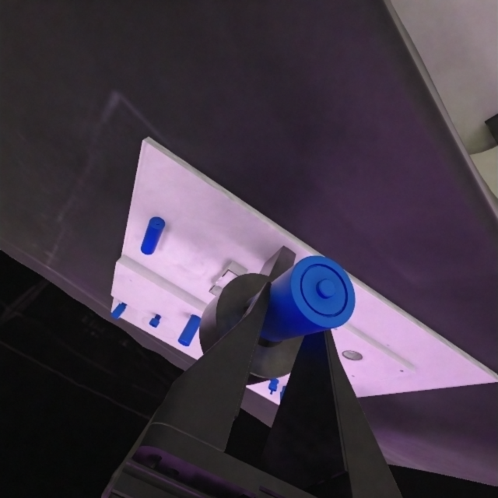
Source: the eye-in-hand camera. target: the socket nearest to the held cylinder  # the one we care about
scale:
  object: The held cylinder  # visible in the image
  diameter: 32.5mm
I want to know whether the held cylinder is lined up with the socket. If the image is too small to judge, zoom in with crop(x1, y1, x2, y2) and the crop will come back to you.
crop(240, 220, 410, 390)
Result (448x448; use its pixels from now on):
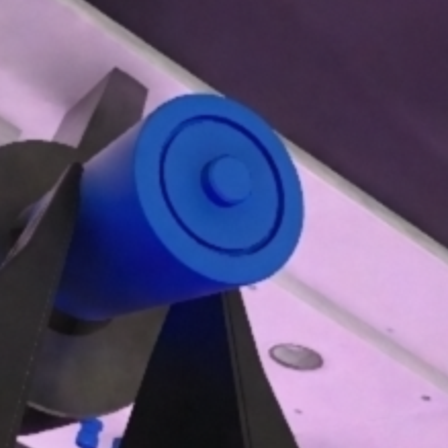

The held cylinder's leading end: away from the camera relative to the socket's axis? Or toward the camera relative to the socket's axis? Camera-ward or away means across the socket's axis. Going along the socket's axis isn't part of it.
away

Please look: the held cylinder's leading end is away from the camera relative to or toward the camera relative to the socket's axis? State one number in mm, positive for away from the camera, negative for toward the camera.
2

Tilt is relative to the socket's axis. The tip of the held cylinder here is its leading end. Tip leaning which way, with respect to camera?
Away from the camera.

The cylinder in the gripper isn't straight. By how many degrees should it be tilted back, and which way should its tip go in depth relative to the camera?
13°, tip toward the camera

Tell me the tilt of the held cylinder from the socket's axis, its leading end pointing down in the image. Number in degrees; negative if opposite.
-2

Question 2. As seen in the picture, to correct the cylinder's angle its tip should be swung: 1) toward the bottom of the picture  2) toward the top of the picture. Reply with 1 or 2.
1

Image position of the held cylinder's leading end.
(87, 248)

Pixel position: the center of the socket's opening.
(68, 263)

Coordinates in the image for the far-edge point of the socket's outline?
(112, 235)

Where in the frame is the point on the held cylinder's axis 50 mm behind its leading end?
(197, 194)

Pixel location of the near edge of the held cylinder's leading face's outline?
(32, 281)

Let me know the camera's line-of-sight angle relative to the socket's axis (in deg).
36°

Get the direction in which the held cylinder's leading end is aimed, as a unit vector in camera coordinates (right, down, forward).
[-0.31, 0.41, 0.86]

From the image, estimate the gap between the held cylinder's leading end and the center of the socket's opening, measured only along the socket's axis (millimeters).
8 mm

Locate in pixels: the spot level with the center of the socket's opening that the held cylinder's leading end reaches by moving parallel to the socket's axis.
(71, 258)

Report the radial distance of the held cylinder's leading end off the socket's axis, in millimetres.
2 mm
